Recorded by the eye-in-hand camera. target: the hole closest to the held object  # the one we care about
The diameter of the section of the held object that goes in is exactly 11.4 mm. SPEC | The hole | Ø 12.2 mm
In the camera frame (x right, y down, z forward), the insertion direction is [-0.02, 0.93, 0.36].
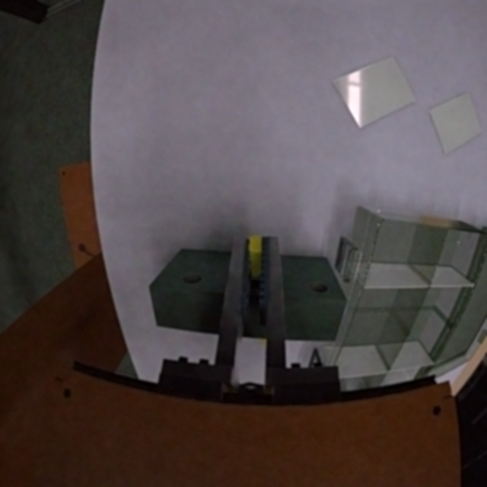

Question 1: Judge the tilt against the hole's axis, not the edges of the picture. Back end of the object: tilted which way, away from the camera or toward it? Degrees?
Toward the camera, 24°
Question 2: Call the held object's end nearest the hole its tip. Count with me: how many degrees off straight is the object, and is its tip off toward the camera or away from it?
24 degrees, away from the camera.
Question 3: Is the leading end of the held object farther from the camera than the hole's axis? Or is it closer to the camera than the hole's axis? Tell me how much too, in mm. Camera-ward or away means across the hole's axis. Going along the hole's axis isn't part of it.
Farther, 4 mm
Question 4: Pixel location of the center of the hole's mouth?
[254, 284]
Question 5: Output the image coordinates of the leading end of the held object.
[255, 271]
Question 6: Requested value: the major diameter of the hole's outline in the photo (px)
20 px
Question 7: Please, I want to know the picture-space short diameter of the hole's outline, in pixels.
10 px
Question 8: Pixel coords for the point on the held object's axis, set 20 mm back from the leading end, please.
[256, 248]
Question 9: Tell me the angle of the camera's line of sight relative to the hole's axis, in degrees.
60 deg
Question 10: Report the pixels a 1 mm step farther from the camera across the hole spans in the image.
0.8
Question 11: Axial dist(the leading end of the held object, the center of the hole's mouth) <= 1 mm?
No
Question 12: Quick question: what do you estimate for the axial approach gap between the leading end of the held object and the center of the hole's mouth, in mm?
6 mm
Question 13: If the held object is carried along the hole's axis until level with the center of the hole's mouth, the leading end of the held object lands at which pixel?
[254, 280]
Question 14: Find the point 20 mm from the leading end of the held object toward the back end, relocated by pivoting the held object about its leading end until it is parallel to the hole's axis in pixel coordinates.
[256, 240]
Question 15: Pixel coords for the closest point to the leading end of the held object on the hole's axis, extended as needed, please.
[255, 275]
